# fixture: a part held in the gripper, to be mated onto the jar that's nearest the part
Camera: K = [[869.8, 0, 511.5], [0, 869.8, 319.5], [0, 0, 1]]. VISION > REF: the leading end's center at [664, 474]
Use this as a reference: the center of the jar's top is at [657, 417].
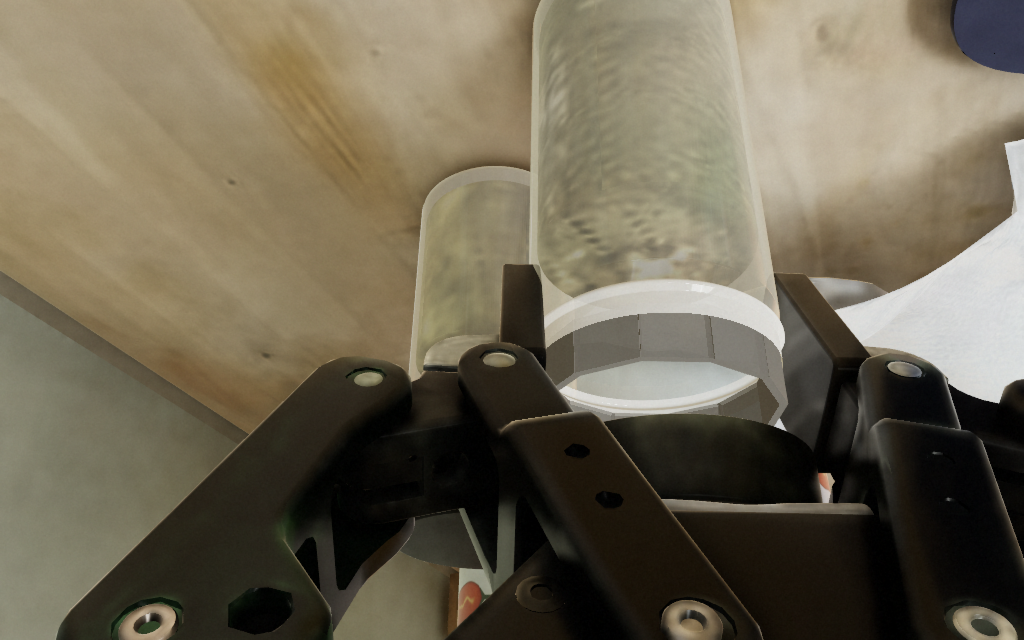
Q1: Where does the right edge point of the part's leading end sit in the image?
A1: [815, 466]
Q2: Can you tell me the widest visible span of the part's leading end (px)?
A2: 297
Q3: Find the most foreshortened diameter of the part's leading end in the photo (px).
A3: 106
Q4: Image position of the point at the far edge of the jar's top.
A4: [661, 463]
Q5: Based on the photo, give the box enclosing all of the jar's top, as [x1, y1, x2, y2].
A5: [535, 357, 784, 463]
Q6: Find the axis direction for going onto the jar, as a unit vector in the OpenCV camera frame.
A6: [0.01, -0.85, 0.52]
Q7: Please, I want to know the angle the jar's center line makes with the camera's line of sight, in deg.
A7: 65
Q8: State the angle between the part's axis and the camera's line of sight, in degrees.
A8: 69
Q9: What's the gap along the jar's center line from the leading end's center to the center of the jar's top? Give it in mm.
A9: 10.0 mm
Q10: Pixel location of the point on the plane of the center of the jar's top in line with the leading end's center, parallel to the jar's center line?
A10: [659, 421]
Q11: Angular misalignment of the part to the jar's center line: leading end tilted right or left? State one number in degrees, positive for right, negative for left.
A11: 1
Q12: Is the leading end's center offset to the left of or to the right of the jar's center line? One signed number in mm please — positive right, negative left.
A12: 0.3
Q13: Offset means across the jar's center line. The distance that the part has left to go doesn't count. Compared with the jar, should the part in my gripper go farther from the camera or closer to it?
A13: It should go closer to the camera.
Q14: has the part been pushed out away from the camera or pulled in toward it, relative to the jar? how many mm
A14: pushed out away from the camera, 1.8 mm
